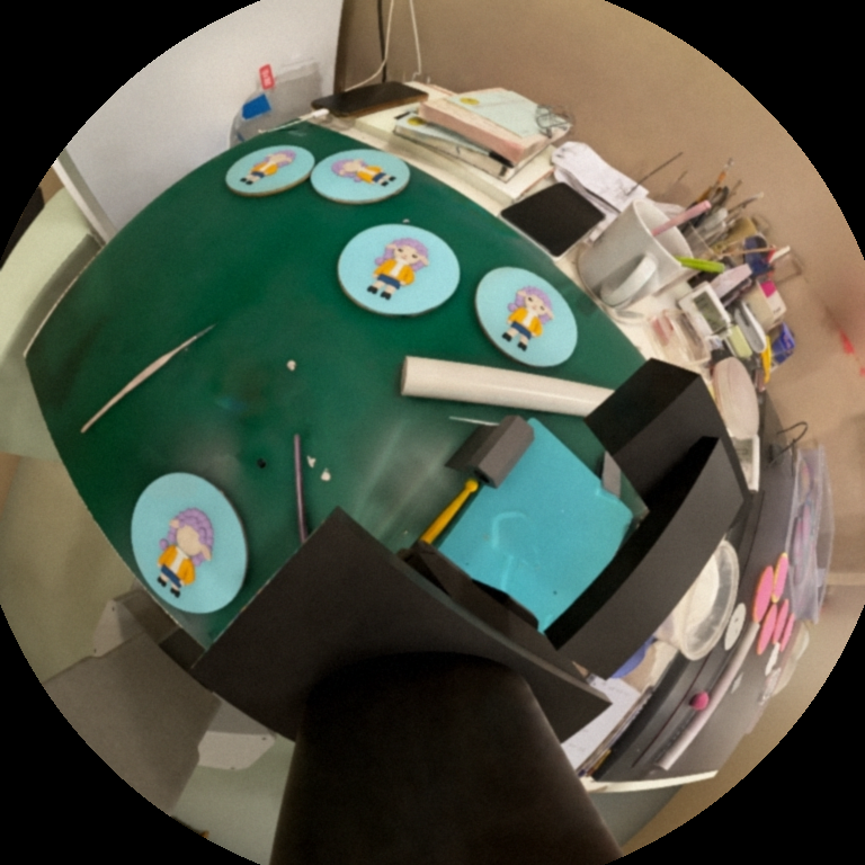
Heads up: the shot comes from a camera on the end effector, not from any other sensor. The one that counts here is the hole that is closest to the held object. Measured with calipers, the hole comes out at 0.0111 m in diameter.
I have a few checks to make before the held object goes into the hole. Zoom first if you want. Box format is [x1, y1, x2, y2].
[420, 400, 540, 520]
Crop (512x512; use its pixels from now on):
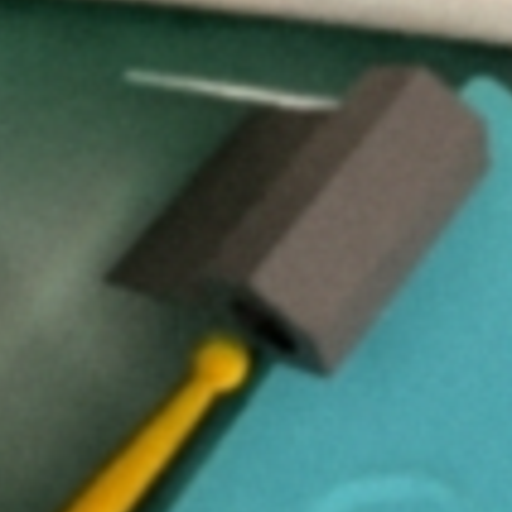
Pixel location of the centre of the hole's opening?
(263, 326)
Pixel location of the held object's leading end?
(236, 339)
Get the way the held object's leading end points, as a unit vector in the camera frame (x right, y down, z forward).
[0.64, -0.72, 0.27]
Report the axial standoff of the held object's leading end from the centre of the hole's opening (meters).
0.0048 m
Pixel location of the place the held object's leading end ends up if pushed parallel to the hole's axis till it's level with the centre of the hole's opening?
(259, 310)
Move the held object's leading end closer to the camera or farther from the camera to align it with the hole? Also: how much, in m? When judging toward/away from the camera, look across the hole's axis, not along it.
Unclear from this view: somewhere between 0.0020 m farther and 0.0120 m farther. I'd look again from closer, or from another side.
